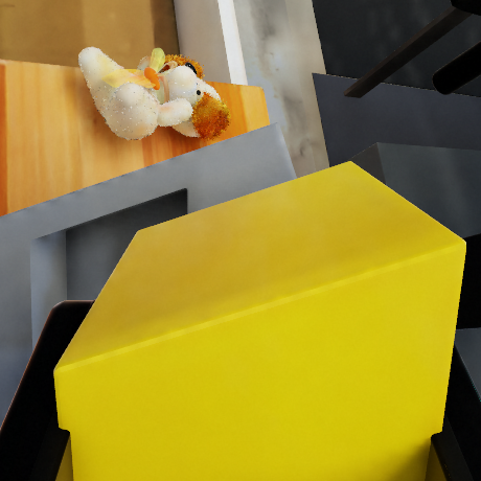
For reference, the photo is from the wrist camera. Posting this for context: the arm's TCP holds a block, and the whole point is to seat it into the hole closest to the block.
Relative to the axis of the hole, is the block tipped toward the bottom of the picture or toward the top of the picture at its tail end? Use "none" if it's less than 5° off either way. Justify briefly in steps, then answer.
Leading end at (241, 273)
30 mm back along its center line: (246, 377)
If it were straight, that would be at (246, 336)
The difference has a component of 42.8 px toward the bottom of the picture
At about 8.41 px/mm, that's 42.8 / 8.41 = 5.1 mm
Its tail end leans asin(5.1 / 30) = 10° that way, so its leading end points toward the top of the picture
So: Down
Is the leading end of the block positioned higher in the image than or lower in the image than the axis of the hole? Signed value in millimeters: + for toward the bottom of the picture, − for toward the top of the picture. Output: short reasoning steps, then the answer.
Leading end at (241, 273), hole at (109, 275)
Gap along the axis ≈ 27.8 mm
Pushed straight in, it lands at (238, 245)
Its miss has a component of 30.4 px toward the top of the picture
Scale that way ≈ 4.15 px/mm
Offset = 30.4 / 4.15 = 7.3 mm
So: -7.3
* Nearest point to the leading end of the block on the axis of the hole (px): (69, 313)
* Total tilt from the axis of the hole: 10°
